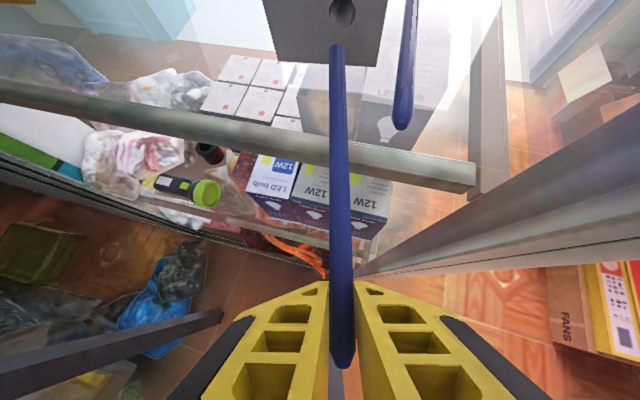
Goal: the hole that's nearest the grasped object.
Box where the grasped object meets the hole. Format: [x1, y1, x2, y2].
[240, 0, 400, 160]
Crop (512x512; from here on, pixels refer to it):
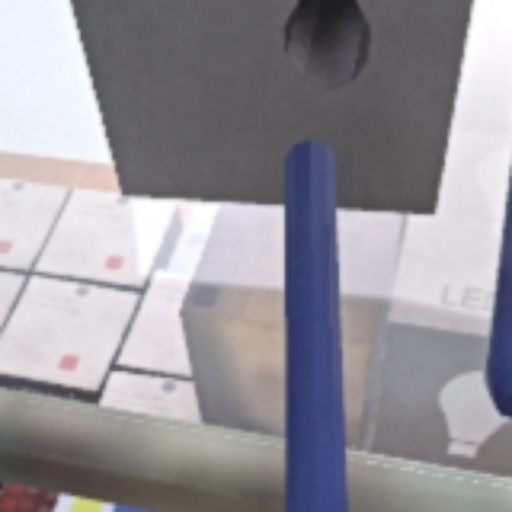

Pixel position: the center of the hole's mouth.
[326, 43]

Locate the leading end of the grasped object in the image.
[309, 162]

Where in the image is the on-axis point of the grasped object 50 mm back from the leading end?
[315, 465]

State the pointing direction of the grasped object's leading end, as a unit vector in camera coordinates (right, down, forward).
[0.00, -0.99, 0.17]

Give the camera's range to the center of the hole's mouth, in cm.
14.4 cm

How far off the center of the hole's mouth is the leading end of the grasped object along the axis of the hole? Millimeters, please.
20.0 mm

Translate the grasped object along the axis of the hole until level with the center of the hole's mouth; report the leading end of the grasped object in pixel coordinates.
[328, 79]

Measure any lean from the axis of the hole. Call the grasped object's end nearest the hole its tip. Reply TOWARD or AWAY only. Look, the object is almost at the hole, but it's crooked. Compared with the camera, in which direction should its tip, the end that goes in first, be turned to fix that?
AWAY

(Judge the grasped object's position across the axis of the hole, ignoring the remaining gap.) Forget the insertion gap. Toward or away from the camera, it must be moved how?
Toward the camera

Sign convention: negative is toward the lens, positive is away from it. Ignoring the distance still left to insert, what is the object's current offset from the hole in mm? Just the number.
4.9

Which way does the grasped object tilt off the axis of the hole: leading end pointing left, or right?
Left
